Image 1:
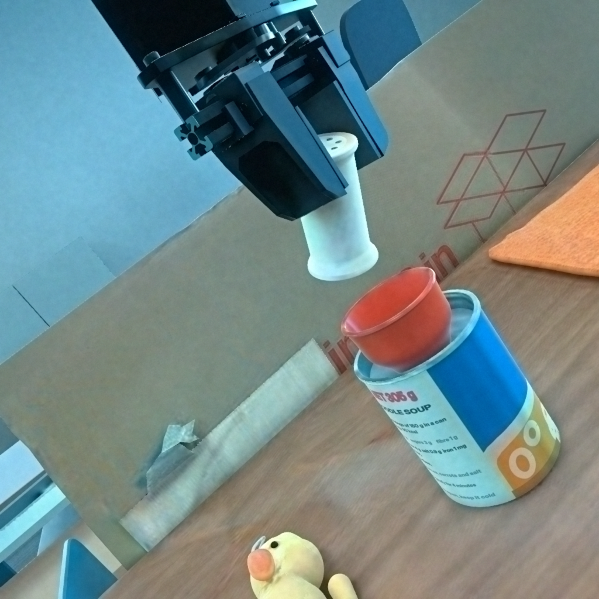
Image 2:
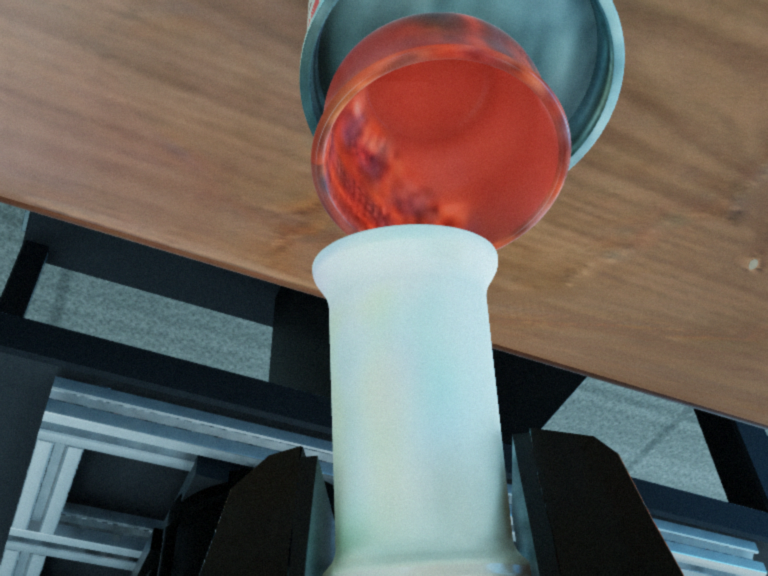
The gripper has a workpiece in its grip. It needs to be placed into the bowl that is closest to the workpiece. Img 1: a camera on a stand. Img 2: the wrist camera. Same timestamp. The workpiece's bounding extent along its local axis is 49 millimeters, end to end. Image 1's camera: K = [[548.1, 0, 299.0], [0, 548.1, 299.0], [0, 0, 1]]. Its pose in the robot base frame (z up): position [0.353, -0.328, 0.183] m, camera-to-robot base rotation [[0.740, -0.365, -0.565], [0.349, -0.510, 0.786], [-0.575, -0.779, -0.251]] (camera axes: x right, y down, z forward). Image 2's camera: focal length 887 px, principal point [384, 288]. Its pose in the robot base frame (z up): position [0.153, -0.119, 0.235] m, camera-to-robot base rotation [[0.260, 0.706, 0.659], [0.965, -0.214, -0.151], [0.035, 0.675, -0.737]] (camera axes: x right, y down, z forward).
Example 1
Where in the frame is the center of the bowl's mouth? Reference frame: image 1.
[385, 299]
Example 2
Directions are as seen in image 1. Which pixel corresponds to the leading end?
[343, 261]
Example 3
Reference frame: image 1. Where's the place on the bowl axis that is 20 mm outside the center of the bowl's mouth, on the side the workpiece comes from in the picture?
[360, 262]
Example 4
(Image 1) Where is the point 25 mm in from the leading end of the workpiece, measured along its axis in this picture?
[330, 206]
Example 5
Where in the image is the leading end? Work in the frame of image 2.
[404, 263]
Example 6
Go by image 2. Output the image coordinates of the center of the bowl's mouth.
[441, 167]
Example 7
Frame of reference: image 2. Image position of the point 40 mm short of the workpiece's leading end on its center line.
[422, 521]
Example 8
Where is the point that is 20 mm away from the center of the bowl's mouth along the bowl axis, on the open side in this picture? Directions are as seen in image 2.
[451, 237]
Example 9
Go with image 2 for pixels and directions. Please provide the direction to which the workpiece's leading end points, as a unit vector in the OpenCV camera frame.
[-0.05, -0.93, 0.37]
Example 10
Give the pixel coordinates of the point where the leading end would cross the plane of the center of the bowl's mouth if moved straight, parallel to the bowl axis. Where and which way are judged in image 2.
[397, 168]
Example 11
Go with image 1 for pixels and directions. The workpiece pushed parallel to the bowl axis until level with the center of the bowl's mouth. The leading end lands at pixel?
[377, 310]
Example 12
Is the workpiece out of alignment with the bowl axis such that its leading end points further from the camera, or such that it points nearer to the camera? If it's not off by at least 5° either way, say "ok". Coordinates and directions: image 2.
Nearer
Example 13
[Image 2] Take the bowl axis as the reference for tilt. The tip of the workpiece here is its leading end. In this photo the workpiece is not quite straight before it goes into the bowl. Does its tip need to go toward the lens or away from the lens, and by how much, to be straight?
Away from the lens, 26°
